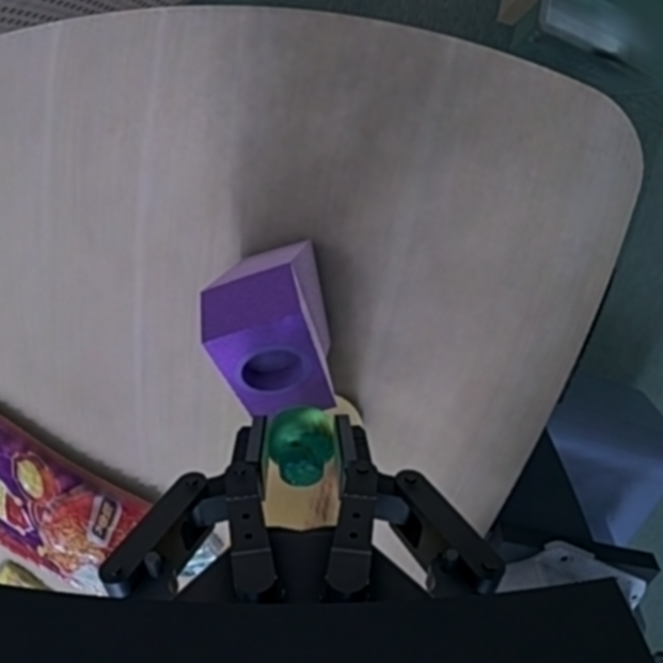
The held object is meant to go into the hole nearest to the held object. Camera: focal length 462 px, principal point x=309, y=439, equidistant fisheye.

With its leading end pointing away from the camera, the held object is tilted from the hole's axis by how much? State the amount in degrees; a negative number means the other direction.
10.7
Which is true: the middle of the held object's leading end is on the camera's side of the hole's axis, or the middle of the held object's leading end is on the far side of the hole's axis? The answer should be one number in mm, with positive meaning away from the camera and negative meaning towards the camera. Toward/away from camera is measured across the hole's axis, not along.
0.6
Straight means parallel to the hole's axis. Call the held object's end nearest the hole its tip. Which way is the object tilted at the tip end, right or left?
Right
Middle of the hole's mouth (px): x=273, y=371
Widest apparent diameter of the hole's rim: 64 px
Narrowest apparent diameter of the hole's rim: 40 px
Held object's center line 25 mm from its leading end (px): x=301, y=468
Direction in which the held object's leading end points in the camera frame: [-0.03, -0.76, 0.65]
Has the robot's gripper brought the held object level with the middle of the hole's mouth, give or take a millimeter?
No
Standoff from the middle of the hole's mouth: 37.0 mm
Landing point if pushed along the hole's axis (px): x=290, y=369
